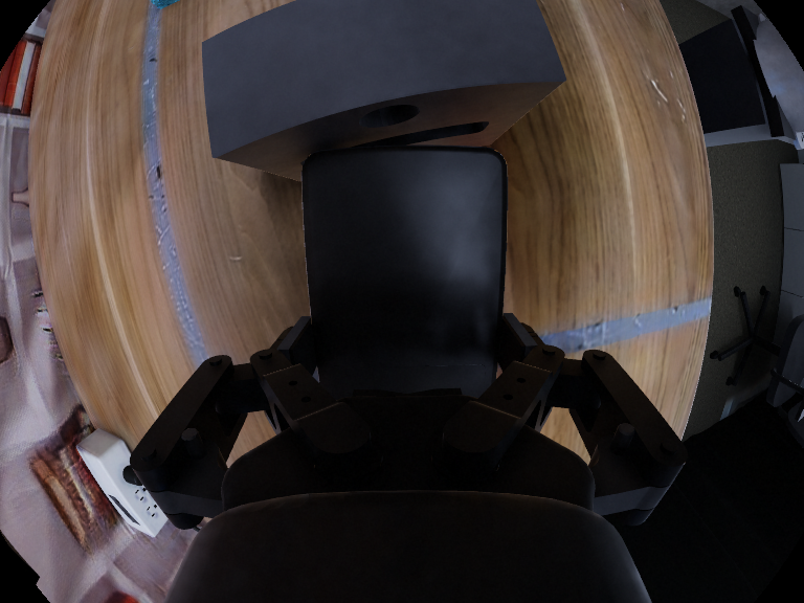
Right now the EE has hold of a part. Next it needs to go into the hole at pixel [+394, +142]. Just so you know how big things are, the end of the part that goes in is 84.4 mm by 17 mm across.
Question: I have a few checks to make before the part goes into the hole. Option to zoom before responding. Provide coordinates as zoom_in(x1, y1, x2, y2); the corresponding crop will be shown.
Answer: zoom_in(90, 0, 580, 490)
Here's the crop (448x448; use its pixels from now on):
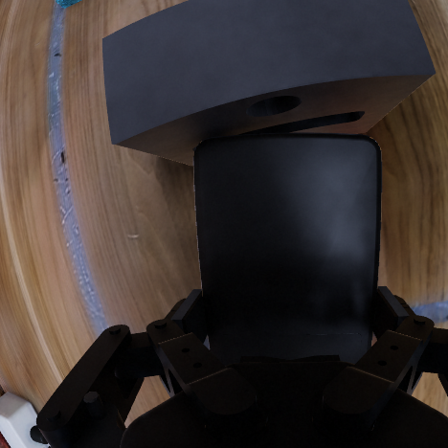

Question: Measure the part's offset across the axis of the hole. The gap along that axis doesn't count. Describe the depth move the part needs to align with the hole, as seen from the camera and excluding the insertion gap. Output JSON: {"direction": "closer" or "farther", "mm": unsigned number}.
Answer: {"direction": "farther", "mm": 17.9}

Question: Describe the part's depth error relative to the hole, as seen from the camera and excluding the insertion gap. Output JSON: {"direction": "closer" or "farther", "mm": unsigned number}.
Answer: {"direction": "closer", "mm": 17.9}

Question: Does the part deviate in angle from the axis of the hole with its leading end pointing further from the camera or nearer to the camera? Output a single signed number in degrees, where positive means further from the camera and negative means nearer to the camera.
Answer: -1

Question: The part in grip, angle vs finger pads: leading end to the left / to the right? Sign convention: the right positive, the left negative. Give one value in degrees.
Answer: 0

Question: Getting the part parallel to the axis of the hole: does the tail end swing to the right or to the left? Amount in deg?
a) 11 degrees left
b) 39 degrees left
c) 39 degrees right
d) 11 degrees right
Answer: d

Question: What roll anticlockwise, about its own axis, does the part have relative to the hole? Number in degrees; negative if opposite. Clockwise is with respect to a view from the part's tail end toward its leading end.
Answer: -1

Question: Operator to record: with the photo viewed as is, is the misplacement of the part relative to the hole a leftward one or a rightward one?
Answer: Rightward

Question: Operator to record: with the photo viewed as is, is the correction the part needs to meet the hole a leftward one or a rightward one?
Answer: Leftward

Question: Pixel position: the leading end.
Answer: (287, 134)

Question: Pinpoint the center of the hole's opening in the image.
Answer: (278, 130)

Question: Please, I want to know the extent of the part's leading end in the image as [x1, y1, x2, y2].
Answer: [199, 133, 374, 142]

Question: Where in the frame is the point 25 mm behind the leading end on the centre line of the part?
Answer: (288, 188)

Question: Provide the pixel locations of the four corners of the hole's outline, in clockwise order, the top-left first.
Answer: (189, 148), (367, 110), (358, 121), (202, 154)

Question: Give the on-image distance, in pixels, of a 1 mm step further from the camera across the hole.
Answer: 0.5

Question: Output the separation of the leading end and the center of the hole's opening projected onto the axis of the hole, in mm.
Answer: 7.4 mm

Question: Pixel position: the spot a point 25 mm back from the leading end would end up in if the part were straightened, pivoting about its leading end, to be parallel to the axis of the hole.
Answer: (299, 187)

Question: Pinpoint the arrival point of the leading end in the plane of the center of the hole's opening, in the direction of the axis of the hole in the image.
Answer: (283, 119)
